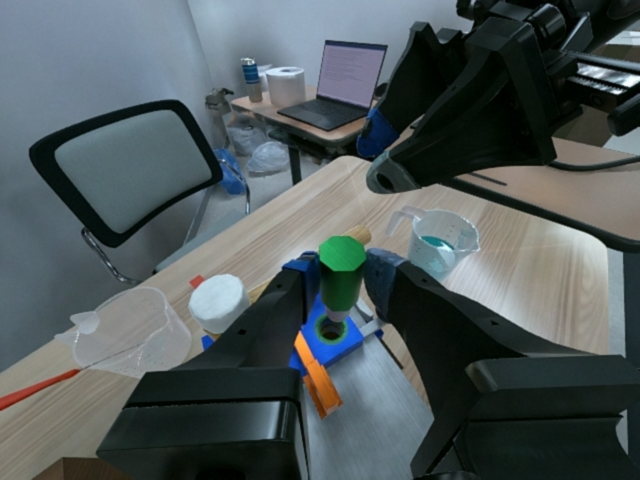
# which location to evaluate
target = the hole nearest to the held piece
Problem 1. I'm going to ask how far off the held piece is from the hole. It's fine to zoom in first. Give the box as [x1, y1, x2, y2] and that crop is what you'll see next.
[280, 250, 400, 370]
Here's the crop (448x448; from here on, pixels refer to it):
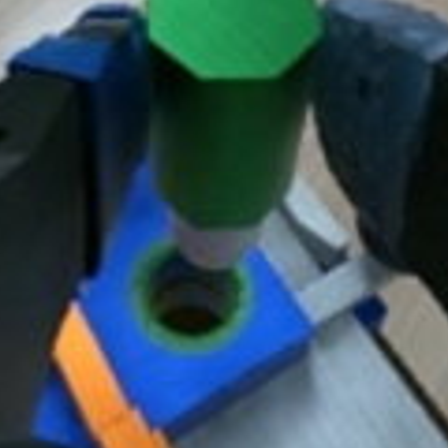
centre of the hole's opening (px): [190, 289]
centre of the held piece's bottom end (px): [214, 231]
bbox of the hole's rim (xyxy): [144, 245, 236, 336]
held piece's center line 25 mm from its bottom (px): [220, 161]
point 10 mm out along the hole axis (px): [190, 268]
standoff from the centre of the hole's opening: 33.1 mm
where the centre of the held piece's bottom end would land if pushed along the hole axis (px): [211, 305]

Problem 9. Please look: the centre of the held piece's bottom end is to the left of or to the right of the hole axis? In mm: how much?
4.5 mm right

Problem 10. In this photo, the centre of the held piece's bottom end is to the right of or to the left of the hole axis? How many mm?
4.5 mm right

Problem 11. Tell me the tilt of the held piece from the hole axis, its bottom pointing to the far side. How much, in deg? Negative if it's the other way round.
1

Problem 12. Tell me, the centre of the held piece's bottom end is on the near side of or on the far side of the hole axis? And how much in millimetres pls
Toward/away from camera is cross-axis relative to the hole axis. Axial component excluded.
3.2 mm to the near side

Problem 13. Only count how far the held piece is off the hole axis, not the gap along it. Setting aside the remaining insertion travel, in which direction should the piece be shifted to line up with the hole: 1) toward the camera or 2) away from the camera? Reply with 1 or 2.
2
